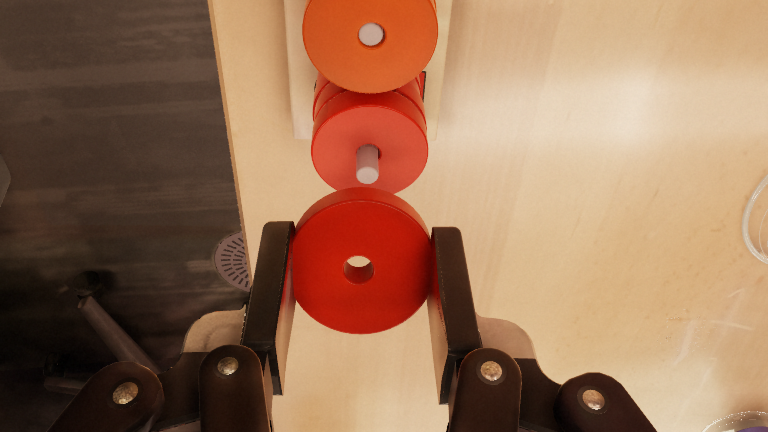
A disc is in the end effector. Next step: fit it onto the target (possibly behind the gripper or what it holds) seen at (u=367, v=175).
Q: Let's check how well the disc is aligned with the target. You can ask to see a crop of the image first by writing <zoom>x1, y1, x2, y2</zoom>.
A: <zoom>270, 90, 540, 360</zoom>
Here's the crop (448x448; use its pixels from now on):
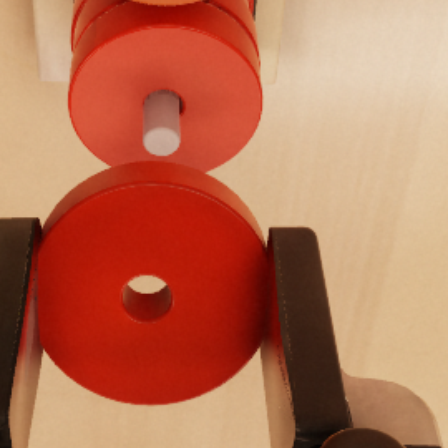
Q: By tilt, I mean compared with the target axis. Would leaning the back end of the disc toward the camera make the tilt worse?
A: Yes
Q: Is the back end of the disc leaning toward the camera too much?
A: Yes
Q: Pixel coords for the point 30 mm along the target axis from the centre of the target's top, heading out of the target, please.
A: (162, 260)
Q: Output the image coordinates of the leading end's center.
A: (151, 271)
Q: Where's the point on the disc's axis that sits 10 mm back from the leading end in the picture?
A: (151, 298)
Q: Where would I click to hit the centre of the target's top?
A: (161, 142)
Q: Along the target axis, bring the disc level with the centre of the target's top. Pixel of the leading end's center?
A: (151, 133)
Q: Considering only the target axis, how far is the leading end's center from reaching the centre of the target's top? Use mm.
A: 34.4 mm
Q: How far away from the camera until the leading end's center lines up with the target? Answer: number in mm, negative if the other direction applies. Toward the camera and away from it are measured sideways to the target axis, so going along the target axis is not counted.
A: 2.0
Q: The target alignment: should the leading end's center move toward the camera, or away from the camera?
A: Away
